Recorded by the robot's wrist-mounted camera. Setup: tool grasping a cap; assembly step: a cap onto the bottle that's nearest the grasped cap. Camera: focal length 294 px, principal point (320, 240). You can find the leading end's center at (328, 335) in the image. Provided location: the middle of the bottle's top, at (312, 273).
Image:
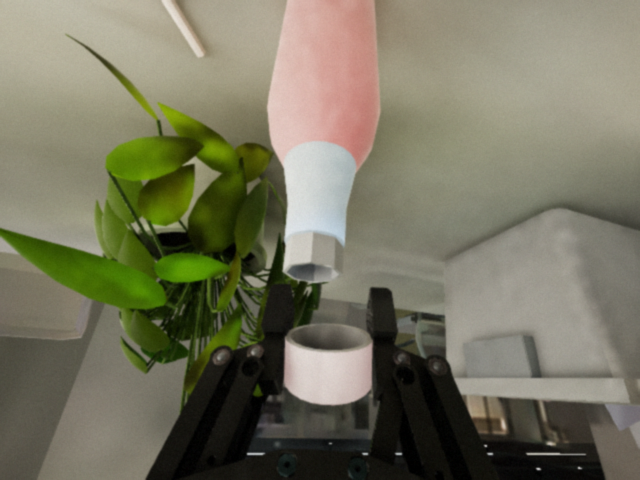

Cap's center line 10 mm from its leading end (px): (328, 364)
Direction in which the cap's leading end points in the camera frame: [0.02, -1.00, 0.00]
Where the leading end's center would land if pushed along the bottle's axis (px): (331, 266)
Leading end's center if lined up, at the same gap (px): (308, 338)
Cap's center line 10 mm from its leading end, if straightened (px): (327, 367)
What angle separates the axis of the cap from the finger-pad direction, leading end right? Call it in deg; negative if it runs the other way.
0
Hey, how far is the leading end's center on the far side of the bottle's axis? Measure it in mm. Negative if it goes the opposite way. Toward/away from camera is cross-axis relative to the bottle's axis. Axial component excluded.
-9.1
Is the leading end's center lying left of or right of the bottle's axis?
Right
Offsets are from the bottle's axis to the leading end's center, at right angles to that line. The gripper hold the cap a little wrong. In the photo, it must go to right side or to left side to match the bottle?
Left side
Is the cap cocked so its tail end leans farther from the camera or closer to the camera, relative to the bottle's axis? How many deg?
26 deg farther
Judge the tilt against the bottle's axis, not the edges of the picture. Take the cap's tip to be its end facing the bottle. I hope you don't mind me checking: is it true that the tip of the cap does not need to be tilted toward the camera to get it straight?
Yes
